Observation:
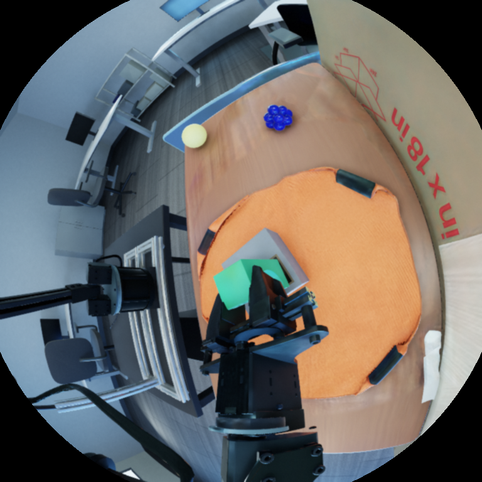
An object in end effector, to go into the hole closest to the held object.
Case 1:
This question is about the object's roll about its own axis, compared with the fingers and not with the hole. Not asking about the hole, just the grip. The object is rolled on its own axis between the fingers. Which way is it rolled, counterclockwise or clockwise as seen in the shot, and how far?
Clockwise, 6°
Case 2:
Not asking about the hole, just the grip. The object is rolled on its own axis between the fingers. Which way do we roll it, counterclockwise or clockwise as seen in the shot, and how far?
Counterclockwise, 6°
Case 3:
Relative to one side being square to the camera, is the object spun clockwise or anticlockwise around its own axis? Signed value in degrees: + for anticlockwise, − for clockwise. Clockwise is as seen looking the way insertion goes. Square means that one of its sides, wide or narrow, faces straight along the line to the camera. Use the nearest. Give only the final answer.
15
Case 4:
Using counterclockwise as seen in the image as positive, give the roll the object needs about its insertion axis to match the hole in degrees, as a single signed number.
8
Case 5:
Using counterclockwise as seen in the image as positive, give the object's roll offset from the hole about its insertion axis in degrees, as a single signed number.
-8
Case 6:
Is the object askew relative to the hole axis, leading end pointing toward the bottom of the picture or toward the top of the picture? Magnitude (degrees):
1° up
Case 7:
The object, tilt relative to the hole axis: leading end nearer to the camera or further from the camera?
Nearer
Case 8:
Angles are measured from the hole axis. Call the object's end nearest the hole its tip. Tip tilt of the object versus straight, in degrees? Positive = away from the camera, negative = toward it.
-5°
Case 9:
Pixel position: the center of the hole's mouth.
(271, 277)
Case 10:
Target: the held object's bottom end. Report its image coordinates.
(271, 279)
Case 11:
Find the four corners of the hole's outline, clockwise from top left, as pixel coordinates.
(253, 273), (275, 256), (291, 281), (267, 297)
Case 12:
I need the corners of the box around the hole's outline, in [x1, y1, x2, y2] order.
[253, 256, 291, 297]
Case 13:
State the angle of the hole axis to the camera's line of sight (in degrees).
22
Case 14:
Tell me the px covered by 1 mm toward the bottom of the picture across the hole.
1.0
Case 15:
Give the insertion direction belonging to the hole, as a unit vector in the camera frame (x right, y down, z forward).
[0.52, 0.12, 0.84]
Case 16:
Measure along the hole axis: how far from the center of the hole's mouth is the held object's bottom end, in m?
Unclear from this far: roughly 0.0000 to 0.0160 m. A closer look would help.
